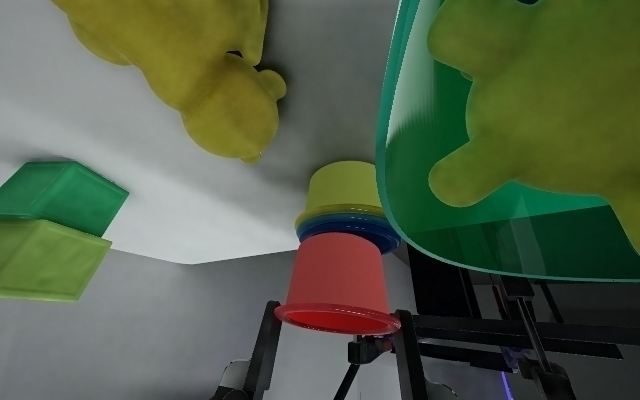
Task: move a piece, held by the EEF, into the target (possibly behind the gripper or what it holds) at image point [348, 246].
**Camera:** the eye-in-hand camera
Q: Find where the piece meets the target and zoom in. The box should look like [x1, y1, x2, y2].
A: [250, 150, 470, 370]
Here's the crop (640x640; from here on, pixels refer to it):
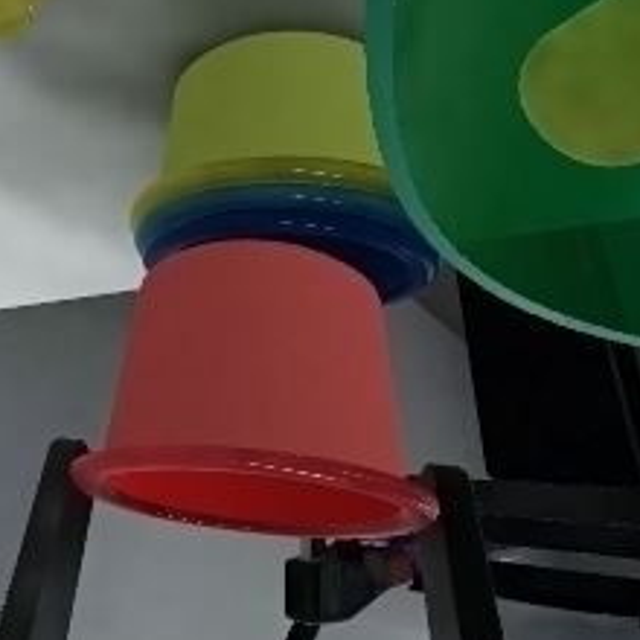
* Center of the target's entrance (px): [285, 280]
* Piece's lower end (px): [257, 295]
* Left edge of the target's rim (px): [165, 275]
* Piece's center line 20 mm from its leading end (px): [254, 381]
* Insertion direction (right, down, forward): [0.07, -0.86, 0.50]
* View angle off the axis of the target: 72 degrees
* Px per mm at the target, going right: 4.0
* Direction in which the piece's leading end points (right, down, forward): [0.10, -0.76, 0.64]
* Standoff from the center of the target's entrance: 7 mm
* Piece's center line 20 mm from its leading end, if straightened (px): [255, 385]
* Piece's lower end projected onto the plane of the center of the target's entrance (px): [258, 268]
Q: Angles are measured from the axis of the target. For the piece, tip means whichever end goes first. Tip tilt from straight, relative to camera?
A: 10° away from the camera.
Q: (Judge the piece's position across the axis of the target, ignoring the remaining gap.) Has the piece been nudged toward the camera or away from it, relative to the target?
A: Toward it
